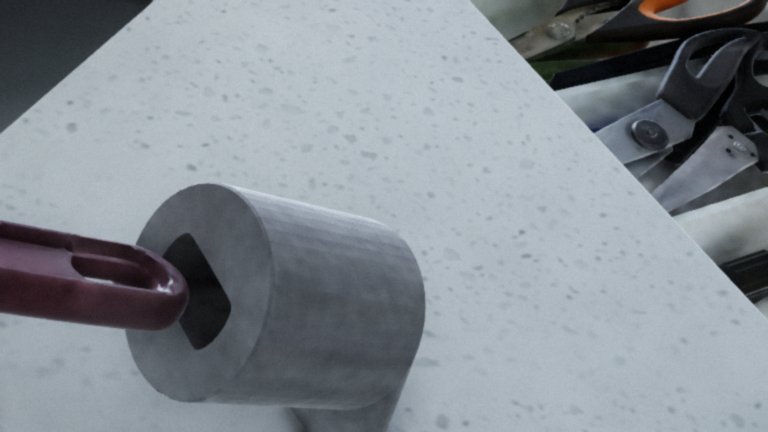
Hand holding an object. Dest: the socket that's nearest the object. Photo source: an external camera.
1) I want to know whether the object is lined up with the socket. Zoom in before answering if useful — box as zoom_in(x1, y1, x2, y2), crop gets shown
zoom_in(0, 142, 290, 432)
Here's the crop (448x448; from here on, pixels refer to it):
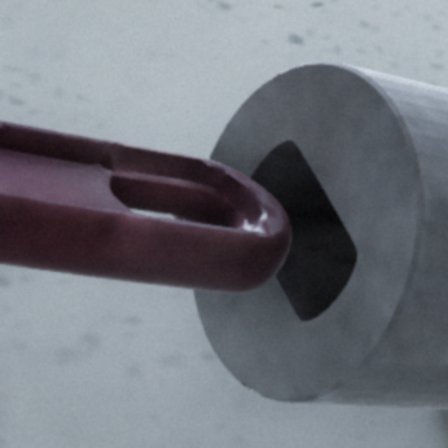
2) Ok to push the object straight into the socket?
Not yet. Roll the object 8 degrees clockwise, as seen from its tail end. Then slide it straight in.
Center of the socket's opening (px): [297, 229]
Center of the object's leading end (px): [274, 235]
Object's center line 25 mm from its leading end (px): [105, 208]
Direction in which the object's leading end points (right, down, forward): [0.64, 0.17, 0.75]
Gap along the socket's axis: 2.3 mm
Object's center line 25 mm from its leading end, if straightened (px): [105, 212]
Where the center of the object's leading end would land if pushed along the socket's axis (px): [289, 237]
